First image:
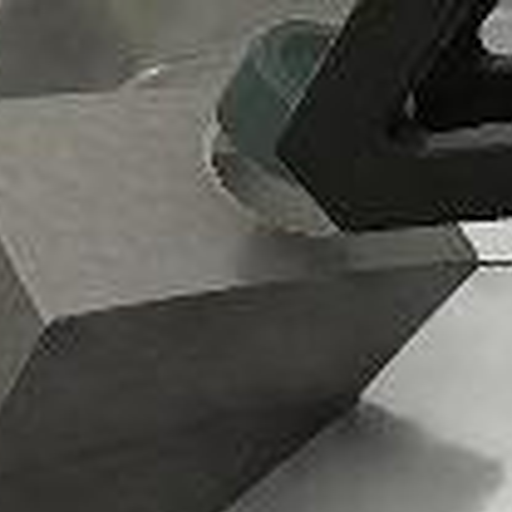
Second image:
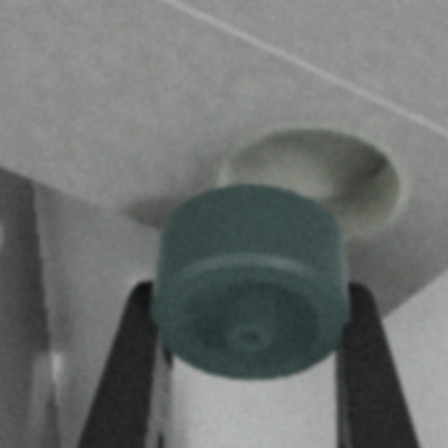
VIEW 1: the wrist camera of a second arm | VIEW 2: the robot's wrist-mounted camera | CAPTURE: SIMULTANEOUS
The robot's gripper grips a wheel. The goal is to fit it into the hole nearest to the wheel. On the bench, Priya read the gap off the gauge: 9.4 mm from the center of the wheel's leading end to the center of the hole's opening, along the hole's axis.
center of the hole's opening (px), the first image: (288, 173)
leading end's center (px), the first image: (294, 136)
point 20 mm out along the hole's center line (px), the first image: (374, 65)
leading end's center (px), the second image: (251, 244)
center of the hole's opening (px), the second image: (307, 190)
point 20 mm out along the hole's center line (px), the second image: (310, 337)
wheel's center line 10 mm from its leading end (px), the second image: (249, 317)
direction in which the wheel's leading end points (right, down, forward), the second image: [0.04, -0.59, 0.80]
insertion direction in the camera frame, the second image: [0.05, -0.65, 0.75]
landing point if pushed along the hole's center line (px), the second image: (253, 179)
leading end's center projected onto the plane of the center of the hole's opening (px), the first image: (255, 187)
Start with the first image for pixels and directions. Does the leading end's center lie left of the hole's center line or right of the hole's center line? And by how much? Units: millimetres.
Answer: left, 2 mm
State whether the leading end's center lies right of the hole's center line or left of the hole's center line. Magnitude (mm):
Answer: left, 2 mm
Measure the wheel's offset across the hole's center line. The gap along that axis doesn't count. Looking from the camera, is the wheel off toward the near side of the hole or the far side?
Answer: Near side
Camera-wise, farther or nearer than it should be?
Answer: Nearer
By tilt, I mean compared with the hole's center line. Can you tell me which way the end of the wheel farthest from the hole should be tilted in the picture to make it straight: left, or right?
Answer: Right
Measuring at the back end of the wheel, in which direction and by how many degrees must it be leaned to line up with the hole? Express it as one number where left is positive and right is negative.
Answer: -4.4°
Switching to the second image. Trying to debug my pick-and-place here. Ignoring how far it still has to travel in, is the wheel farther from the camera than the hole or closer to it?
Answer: Closer
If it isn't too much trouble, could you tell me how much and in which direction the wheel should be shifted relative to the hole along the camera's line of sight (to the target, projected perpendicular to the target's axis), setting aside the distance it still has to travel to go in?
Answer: 2 mm away from the camera
